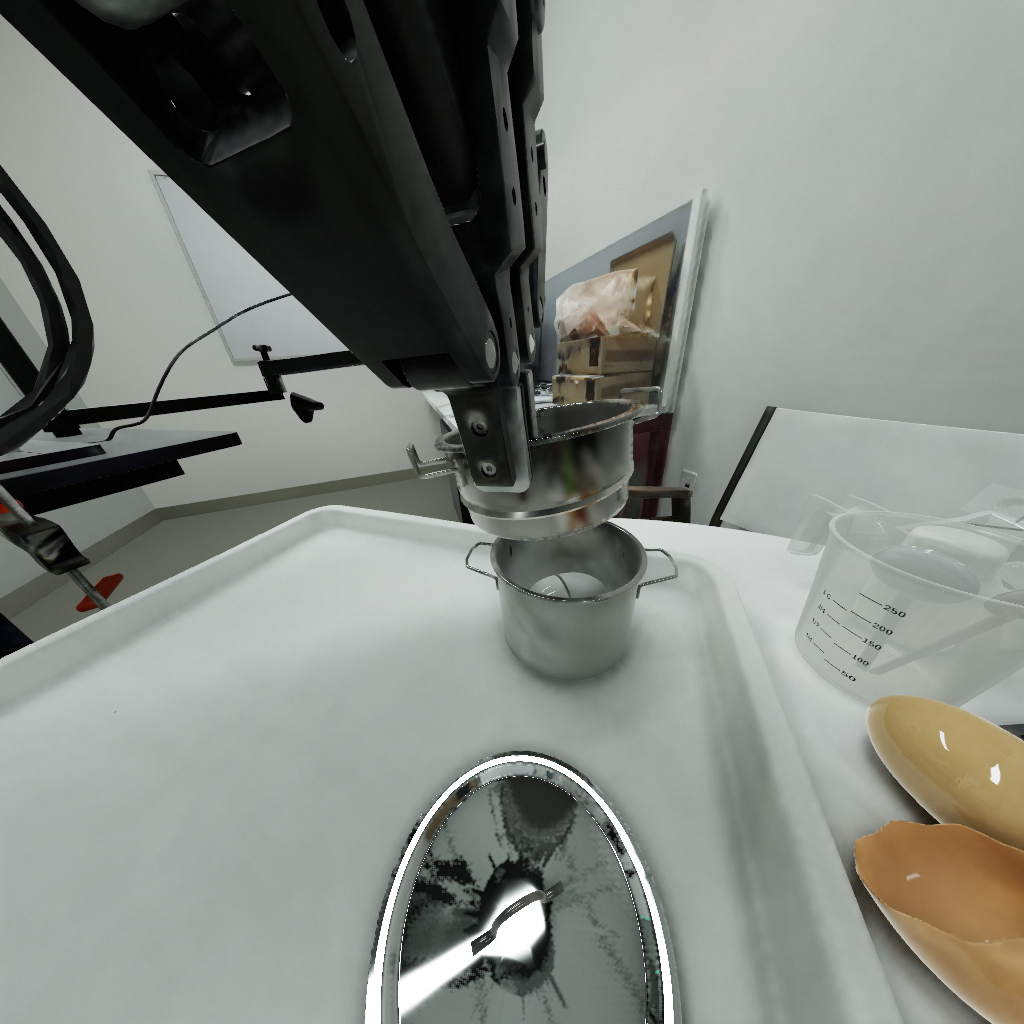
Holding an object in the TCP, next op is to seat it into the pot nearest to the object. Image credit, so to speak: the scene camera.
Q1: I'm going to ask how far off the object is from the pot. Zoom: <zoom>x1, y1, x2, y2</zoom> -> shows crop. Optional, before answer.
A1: <zoom>370, 340, 710, 680</zoom>
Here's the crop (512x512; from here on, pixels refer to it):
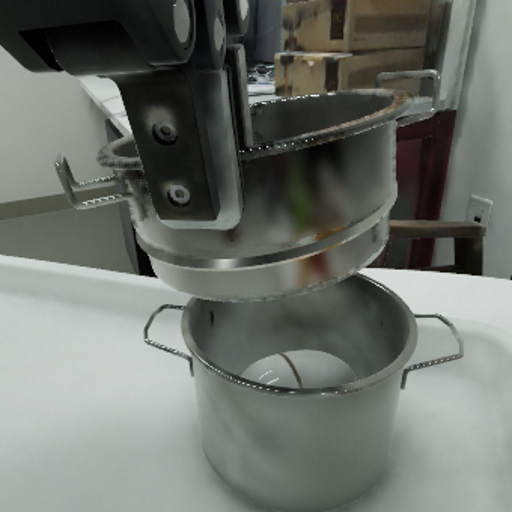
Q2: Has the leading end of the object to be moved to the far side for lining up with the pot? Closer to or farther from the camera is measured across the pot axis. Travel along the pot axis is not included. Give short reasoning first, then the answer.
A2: Lower end at [266, 247], pot at [294, 312]
Gap along the axis ≈ 37.5 mm
Pushed straight in, it lands at [267, 332]
Its miss has a component of 19.9 px to the near side
Scale that way ≈ 1.41 px/mm
Offset = 19.9 / 1.41 = 14.1 mm
Answer: Yes
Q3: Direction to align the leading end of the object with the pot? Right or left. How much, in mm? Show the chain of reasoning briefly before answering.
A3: Lower end at [266, 247], pot at [294, 312]
Gap along the axis ≈ 37.5 mm
Pushed straight in, it lands at [267, 332]
Its miss has a component of 26.6 px left
Scale that way ≈ 2.46 px/mm
Offset = 26.6 / 2.46 = 10.8 mm
Answer: 10.8 mm right
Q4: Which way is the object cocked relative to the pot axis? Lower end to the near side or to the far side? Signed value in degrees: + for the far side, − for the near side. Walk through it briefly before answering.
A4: If it were straight, the object would be seen about 64° from end-on
It's seen about 67° from end-on
Its tail end leans 67 - 64 = 3° to the far side, so its lower end points to the near side
Answer: -3
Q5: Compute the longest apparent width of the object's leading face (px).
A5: 229
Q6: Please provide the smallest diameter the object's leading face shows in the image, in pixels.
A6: 92
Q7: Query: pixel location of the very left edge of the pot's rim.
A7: [189, 310]
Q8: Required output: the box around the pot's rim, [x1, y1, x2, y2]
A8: [188, 263, 409, 387]
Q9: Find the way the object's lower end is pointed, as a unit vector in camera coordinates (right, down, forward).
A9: [0.19, 0.90, 0.40]
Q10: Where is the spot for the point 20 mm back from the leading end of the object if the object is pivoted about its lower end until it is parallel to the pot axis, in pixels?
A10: [266, 194]
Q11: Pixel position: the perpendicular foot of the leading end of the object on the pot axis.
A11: [296, 231]
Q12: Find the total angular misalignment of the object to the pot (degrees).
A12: 8
